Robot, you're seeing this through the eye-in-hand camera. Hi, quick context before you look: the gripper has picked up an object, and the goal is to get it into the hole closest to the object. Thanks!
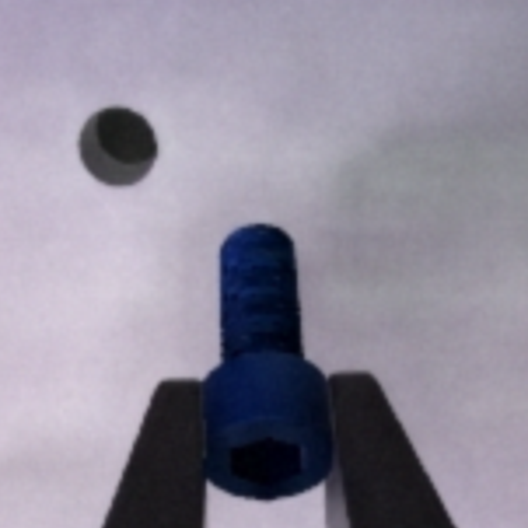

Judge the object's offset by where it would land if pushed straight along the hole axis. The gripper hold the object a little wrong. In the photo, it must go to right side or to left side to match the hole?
Left side

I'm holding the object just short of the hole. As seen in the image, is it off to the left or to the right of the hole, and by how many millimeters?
To the right, 16.1 mm

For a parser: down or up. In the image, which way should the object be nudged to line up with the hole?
up

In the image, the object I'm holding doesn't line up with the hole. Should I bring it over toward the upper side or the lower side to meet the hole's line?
upper

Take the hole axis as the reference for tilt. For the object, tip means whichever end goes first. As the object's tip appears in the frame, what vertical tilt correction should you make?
Tip tilted down

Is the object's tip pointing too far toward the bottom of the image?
No

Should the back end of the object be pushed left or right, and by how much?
Left, 2°

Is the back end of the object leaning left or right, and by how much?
Right, 2°

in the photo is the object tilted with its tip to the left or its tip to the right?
left
